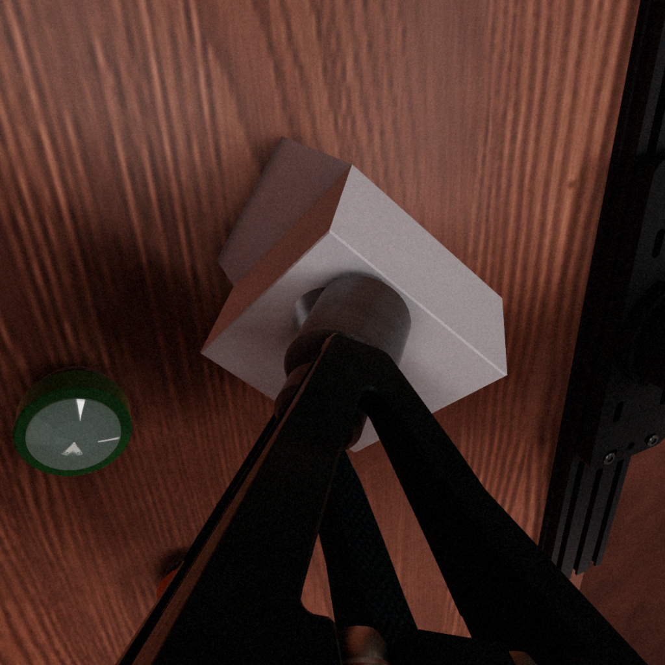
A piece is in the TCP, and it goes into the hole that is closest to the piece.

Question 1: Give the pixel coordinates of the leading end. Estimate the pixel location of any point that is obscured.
(363, 317)
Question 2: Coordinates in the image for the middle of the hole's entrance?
(337, 323)
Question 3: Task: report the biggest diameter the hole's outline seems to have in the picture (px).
94 px
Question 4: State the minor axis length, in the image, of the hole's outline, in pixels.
67 px
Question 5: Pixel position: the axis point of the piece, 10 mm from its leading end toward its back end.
(353, 338)
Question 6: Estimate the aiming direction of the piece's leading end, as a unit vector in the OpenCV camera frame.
[0.28, -0.55, 0.78]
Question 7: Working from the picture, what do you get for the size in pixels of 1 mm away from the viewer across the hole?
2.5
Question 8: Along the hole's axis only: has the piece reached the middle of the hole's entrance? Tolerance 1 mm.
no
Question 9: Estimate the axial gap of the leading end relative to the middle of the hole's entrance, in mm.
5.8 mm
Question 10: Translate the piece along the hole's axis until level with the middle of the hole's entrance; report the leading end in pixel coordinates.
(366, 303)
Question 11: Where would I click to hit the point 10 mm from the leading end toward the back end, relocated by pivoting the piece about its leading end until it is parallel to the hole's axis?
(357, 343)
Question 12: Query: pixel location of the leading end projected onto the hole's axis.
(334, 337)
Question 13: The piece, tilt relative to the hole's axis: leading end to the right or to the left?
right
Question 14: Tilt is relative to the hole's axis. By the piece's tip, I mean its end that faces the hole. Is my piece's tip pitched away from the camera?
Yes.
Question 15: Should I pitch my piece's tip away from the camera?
No.
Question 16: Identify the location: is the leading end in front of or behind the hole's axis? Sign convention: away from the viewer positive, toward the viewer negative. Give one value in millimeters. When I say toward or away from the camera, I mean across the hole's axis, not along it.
-10.0
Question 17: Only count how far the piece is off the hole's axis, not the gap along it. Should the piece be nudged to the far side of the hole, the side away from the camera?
Yes
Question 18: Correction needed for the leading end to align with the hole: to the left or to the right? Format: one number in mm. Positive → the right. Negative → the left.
-6.4
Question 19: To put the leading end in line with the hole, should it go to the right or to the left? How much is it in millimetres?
left, 6.4 mm
